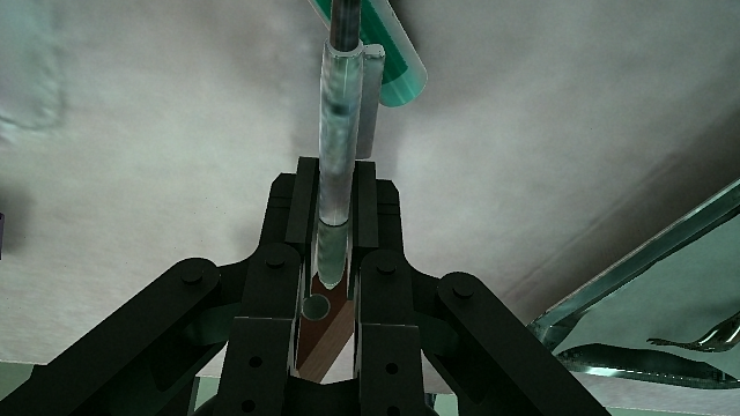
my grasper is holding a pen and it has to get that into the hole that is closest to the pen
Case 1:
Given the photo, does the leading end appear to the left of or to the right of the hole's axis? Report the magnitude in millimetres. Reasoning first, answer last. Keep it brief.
Leading end at (329, 286), hole at (315, 307)
Gap along the axis ≈ 19.1 mm
Pushed straight in, it lands at (332, 306)
Its miss has a component of 17.0 px to the right
Scale that way ≈ 2.35 px/mm
Offset = 17.0 / 2.35 = 7.2 mm
So: Right, 7.2 mm
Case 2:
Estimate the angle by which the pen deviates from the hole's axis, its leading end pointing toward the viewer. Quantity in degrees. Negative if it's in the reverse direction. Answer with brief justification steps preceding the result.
Leading end at (329, 286)
50 mm back along its center line: (333, 218)
If it were straight, that would be at (320, 216)
The difference has a component of 3.3 px toward the viewer
At about 2.54 px/mm, that's 3.3 / 2.54 = 1.3 mm
Its back end leans asin(1.3 / 50) = 1° that way, so its leading end points away from the viewer
So: -1
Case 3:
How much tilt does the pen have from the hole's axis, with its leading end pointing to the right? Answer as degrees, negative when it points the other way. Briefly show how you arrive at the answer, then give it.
Leading end at (329, 286)
50 mm back along its center line: (333, 218)
If it were straight, that would be at (320, 216)
The difference has a component of 12.9 px to the right
At about 3.06 px/mm, that's 12.9 / 3.06 = 4.2 mm
Its back end leans asin(4.2 / 50) = 5° that way, so its leading end points to the left
So: -5
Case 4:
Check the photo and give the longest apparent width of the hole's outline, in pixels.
26 px
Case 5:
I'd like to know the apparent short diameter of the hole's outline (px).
23 px
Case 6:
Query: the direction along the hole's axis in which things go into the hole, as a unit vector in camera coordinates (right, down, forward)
[0.00, 0.57, 0.82]
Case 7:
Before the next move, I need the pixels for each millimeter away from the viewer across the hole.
2.1
